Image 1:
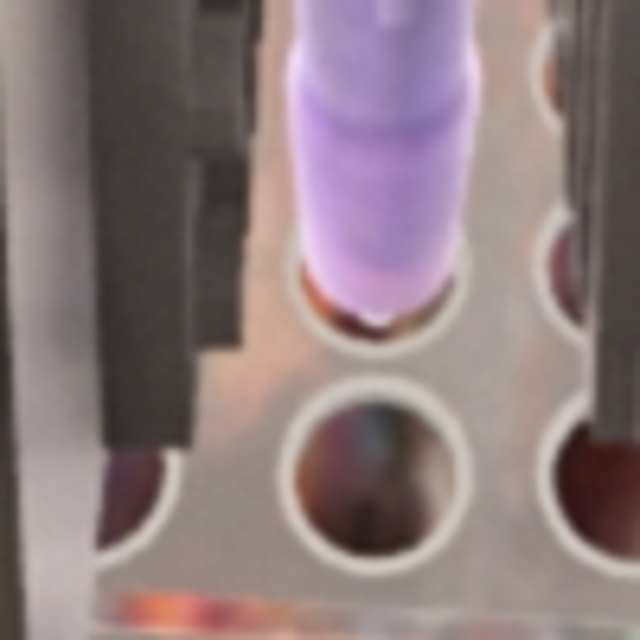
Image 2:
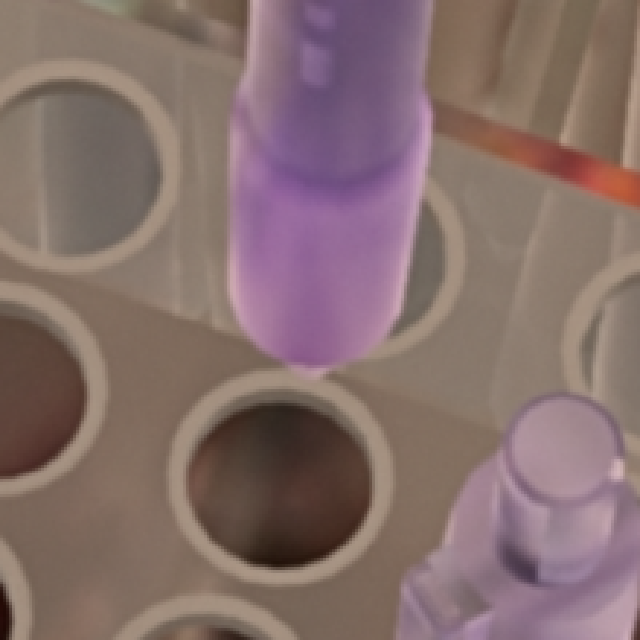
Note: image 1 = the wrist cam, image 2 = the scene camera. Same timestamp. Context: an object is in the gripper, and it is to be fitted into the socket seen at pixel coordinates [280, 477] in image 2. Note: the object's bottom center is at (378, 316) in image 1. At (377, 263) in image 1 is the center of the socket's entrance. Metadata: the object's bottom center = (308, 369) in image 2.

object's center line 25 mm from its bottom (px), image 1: (380, 193)
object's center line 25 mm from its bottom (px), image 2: (321, 234)
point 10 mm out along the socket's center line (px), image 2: (284, 425)
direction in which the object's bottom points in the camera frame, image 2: [-0.05, 0.25, 0.97]
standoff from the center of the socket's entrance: 4.9 mm
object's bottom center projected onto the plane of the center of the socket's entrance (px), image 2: (306, 395)
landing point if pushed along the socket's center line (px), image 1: (377, 337)

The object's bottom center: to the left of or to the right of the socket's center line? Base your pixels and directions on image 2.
right

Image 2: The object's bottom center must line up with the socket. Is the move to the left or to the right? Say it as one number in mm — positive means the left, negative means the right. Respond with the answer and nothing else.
1.2

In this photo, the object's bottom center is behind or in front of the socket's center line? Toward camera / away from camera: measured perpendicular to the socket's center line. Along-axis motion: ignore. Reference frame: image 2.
behind

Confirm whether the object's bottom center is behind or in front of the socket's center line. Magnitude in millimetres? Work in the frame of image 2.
behind, 5.3 mm

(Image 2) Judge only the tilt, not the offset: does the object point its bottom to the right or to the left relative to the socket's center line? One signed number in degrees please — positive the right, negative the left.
0

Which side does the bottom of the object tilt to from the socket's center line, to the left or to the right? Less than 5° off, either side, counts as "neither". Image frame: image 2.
neither
